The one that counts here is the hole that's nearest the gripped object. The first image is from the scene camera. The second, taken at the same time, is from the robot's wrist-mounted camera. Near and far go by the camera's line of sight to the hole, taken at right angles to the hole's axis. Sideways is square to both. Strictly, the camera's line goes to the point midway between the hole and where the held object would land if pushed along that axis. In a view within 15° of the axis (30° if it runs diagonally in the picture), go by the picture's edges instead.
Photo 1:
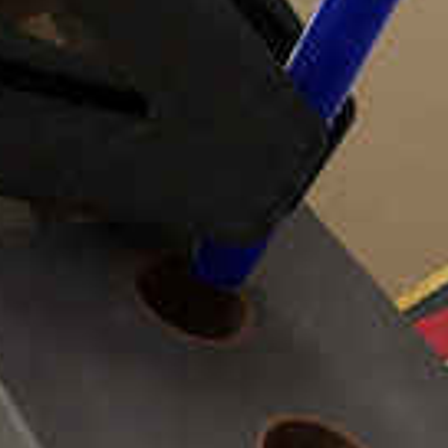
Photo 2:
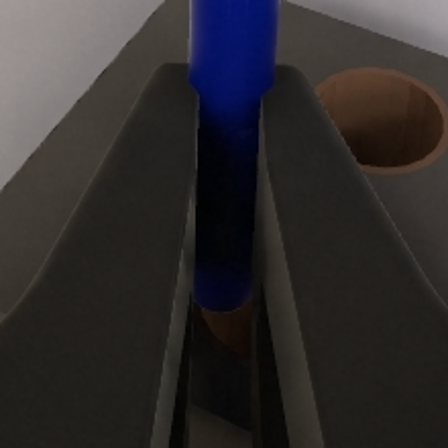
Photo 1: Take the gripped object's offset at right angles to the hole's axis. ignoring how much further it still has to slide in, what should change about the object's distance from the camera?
make it closer

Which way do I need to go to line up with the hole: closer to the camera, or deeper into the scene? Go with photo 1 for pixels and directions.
Closer to the camera.

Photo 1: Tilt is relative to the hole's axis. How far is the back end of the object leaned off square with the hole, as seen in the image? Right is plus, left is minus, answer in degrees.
-4°

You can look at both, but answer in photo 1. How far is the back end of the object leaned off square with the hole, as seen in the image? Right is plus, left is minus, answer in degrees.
-4°

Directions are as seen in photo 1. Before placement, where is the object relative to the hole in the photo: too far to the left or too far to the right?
It's too far to the right.

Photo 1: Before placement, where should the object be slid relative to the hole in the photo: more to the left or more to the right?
It should be slid more to the left.

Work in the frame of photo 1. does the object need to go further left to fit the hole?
yes
